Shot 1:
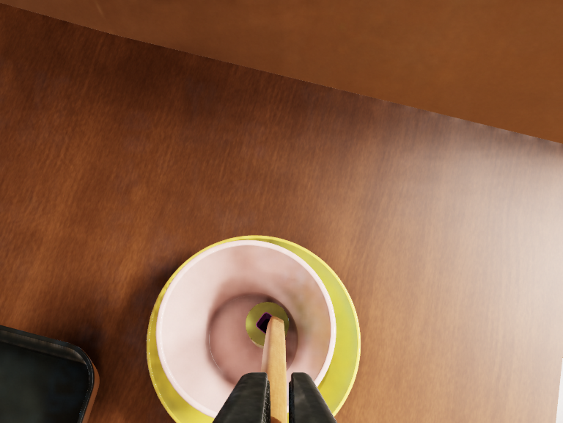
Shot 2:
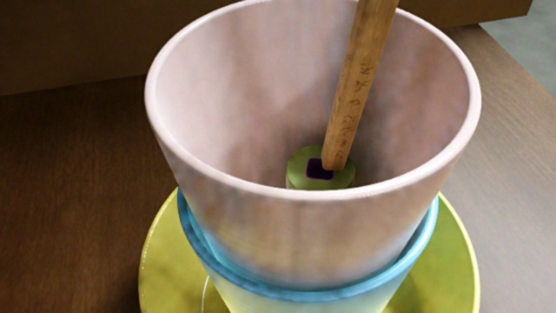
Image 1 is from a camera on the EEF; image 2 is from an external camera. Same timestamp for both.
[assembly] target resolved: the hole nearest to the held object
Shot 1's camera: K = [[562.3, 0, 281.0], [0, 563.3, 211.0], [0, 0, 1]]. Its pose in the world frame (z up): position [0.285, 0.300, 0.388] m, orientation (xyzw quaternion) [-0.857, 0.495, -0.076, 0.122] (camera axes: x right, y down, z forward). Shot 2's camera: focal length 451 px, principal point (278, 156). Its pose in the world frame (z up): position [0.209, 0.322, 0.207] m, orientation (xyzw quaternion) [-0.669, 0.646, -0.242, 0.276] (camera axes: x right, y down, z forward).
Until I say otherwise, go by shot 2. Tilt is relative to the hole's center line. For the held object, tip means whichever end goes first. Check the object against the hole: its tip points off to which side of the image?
Left
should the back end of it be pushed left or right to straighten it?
left
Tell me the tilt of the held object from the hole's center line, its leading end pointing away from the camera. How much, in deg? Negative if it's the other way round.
9
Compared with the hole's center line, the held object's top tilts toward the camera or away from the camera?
Toward
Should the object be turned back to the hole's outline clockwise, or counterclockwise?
clockwise
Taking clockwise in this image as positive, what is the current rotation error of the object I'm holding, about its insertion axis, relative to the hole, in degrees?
-14°
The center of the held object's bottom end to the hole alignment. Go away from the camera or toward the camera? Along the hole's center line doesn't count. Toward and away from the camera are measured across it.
Toward
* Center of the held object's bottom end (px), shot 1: (275, 324)
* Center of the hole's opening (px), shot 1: (267, 323)
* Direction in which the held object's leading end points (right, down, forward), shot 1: [-0.01, 0.09, 1.00]
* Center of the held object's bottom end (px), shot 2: (332, 161)
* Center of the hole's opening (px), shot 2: (320, 168)
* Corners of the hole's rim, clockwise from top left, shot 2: (308, 157), (335, 160), (332, 180), (305, 177)
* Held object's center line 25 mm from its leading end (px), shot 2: (346, 113)
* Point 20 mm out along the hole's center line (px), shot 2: (322, 123)
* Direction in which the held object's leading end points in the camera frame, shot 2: [-0.05, 0.55, 0.84]
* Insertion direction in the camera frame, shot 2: [0.03, 0.68, 0.73]
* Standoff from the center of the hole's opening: 1 mm
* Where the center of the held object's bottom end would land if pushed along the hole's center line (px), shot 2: (331, 164)
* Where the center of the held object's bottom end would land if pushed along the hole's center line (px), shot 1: (275, 324)
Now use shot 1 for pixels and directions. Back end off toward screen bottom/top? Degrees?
Toward screen bottom, 11°
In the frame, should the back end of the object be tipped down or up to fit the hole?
up
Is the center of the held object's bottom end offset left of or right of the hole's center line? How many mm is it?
4 mm right
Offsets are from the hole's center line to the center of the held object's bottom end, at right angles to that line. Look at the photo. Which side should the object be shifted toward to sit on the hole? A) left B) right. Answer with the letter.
A
